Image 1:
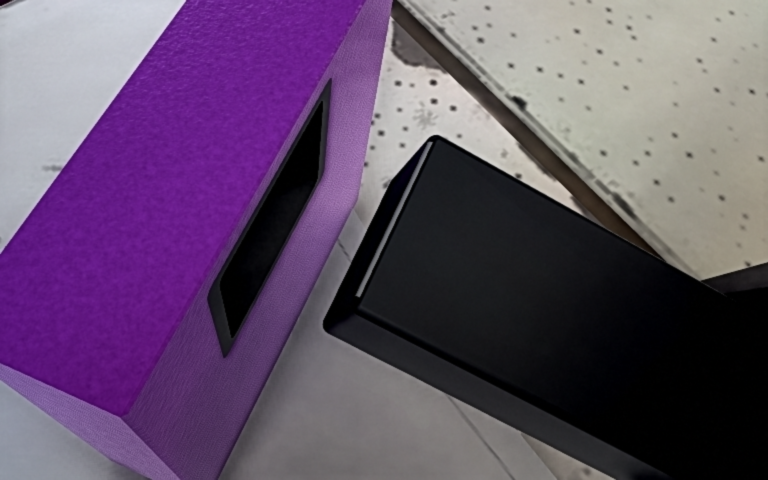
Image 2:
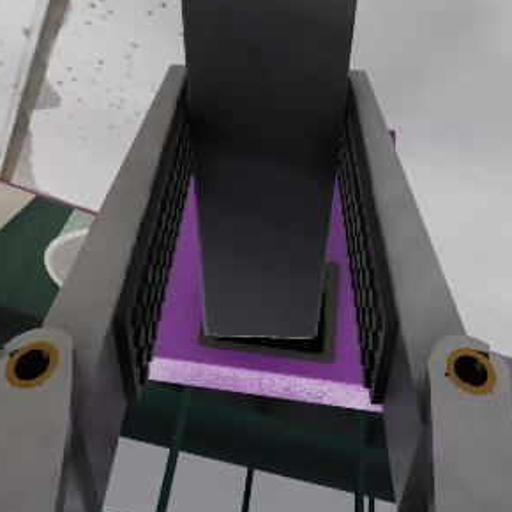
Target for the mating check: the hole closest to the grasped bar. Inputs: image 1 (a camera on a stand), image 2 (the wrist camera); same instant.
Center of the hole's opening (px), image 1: (276, 223)
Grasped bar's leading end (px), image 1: (373, 233)
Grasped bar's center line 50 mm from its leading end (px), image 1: (605, 357)
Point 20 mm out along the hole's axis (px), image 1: (373, 264)
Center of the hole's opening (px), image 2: (272, 302)
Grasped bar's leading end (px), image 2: (262, 301)
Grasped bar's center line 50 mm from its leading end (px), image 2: (265, 193)
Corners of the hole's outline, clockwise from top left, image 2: (225, 255), (330, 268), (324, 354), (208, 338)
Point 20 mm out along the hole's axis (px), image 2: (272, 278)
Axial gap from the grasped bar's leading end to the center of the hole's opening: 18.2 mm
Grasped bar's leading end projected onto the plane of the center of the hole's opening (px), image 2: (262, 322)
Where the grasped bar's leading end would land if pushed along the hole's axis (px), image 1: (281, 194)
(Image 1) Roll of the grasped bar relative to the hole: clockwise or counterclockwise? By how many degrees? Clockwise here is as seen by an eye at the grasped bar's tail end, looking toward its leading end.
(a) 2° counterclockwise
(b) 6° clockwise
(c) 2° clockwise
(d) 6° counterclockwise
d
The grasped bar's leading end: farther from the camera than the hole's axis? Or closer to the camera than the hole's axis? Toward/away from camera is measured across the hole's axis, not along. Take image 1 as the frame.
Closer
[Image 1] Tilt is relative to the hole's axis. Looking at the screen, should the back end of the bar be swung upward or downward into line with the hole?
upward
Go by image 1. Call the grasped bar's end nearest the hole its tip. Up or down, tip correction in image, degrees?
Down 5°
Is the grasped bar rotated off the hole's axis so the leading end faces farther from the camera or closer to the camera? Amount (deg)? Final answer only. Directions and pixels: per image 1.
Closer, 12°
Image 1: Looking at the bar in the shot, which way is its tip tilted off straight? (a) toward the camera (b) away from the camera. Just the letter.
a
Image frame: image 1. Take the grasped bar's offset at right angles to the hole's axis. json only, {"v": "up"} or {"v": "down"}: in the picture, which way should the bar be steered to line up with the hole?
{"v": "down"}
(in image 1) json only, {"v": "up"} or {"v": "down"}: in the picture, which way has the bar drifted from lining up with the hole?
{"v": "up"}
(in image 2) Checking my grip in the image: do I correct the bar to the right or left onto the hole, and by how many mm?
Right, 3.4 mm
